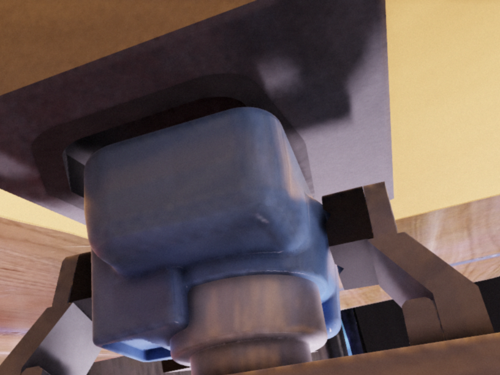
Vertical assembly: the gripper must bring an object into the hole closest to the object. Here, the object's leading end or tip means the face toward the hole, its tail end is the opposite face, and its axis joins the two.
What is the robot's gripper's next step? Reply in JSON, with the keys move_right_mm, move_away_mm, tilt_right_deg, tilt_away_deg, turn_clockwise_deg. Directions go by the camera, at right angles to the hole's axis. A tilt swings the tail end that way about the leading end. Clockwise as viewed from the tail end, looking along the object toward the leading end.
{"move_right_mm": -5.6, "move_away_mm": 10.6, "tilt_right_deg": 4, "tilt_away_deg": 8, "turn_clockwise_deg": 0}
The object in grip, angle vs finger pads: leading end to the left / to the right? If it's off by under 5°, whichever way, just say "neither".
neither
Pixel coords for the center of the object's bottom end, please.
(217, 207)
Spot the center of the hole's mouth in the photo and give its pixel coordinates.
(191, 182)
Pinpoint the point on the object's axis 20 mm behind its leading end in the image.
(225, 278)
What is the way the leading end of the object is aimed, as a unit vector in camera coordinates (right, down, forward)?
[-0.10, -0.91, 0.40]
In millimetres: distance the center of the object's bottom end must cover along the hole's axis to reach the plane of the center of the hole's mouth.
12.2 mm
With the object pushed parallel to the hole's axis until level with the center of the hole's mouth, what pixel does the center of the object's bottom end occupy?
(209, 164)
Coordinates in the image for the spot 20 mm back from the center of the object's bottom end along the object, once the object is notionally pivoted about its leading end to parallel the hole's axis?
(231, 280)
